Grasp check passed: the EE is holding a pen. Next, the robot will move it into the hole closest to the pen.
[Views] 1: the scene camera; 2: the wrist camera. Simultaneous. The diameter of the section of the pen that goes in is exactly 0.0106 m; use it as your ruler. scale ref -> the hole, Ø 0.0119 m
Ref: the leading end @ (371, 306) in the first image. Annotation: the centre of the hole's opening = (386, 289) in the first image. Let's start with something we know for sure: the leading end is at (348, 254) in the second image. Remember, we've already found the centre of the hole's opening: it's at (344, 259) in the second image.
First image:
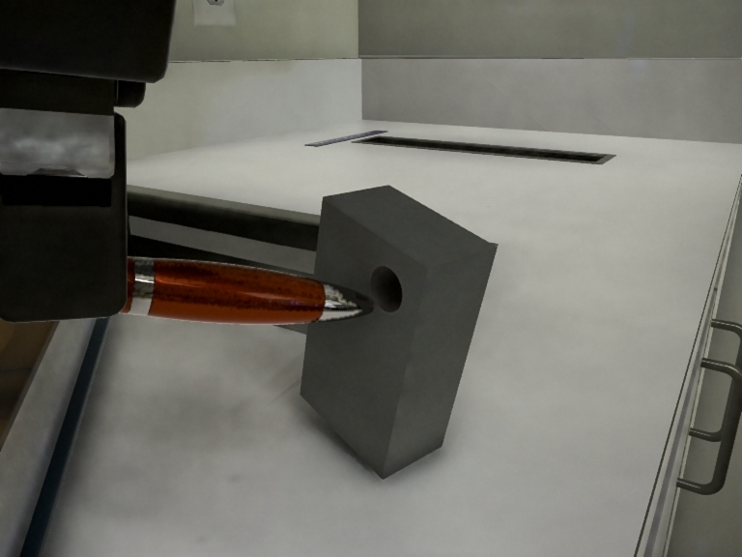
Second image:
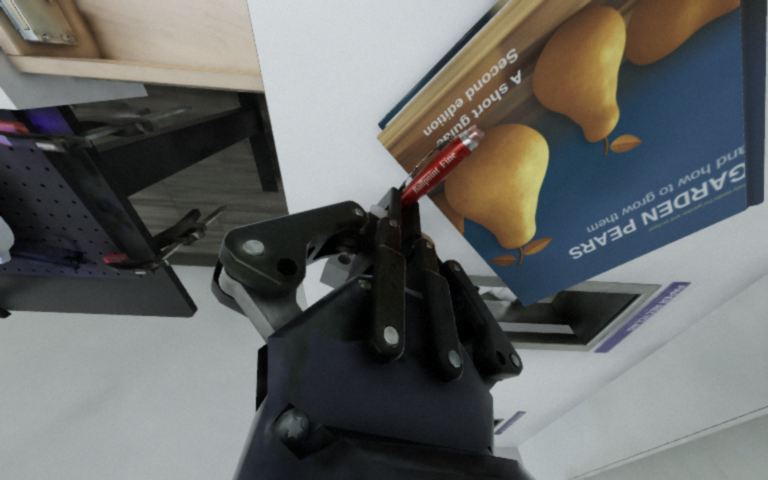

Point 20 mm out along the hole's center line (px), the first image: (320, 310)
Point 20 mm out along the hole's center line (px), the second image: (351, 242)
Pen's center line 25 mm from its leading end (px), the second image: (363, 240)
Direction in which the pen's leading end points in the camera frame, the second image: [-0.57, 0.48, 0.67]
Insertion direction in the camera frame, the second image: [-0.37, 0.75, 0.55]
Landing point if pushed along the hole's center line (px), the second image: (347, 256)
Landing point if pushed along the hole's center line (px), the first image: (381, 302)

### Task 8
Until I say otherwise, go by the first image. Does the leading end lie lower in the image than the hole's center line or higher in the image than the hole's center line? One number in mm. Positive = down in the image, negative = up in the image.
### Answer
2.8

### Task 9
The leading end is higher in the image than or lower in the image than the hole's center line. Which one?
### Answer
Lower

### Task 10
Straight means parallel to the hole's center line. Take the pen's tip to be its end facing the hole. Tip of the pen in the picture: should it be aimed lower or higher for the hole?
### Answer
higher

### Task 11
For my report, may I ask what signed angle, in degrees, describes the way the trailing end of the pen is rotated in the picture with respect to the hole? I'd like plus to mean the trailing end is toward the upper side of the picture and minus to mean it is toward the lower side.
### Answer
+19.9°

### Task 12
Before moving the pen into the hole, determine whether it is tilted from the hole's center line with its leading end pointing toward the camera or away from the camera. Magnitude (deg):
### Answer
5.3° toward

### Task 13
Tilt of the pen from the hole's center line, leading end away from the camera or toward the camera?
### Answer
Toward

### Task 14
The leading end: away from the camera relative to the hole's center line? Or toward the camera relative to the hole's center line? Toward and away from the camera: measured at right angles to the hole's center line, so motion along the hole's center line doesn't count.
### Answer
Away

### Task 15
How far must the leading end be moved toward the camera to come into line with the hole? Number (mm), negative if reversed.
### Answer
3.5

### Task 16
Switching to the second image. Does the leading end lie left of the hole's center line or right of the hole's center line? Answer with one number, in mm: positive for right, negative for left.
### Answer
1.2

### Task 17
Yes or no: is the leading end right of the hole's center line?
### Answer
Yes

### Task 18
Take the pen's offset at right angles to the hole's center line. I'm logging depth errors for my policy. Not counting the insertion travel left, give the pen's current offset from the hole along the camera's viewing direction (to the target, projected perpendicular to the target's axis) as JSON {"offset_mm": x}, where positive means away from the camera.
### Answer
{"offset_mm": 4.3}

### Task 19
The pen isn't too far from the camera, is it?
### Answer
Yes, it is.
